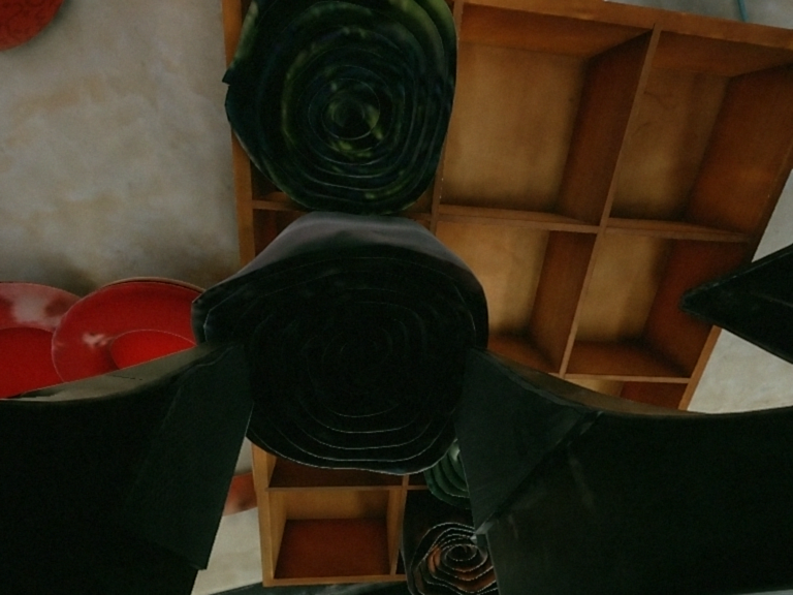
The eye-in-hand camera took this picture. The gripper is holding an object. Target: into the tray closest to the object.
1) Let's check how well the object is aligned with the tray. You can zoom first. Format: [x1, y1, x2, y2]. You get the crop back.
[180, 90, 570, 480]
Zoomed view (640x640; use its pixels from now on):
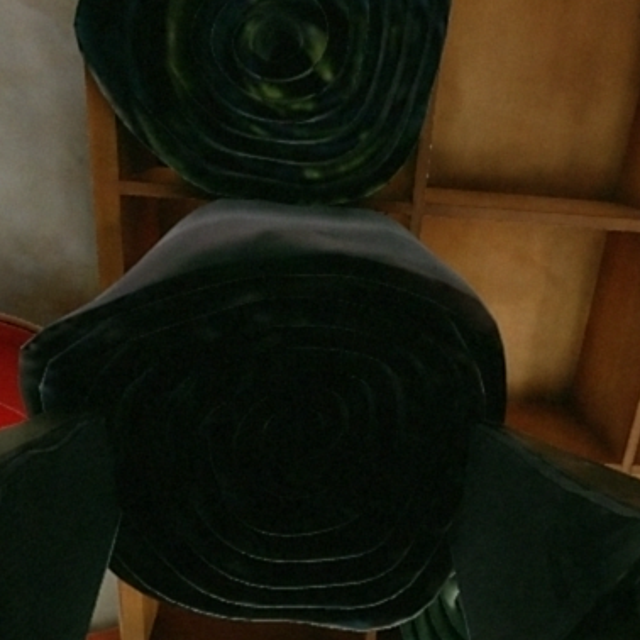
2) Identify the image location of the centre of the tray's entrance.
[266, 339]
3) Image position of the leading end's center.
[292, 339]
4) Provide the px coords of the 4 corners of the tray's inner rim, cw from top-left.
[118, 192], [414, 213], [385, 459], [132, 452]
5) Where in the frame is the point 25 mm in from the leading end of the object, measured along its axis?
[292, 371]
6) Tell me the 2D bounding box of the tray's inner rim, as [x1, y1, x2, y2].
[118, 192, 414, 459]
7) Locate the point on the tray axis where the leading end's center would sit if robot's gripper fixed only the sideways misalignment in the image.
[265, 341]
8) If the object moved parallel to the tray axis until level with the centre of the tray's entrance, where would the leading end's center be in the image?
[292, 336]
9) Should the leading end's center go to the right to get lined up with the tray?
no
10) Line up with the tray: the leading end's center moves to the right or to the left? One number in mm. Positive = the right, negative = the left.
-7.9
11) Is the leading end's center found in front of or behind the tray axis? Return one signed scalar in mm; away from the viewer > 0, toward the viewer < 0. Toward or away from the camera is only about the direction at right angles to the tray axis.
-1.8
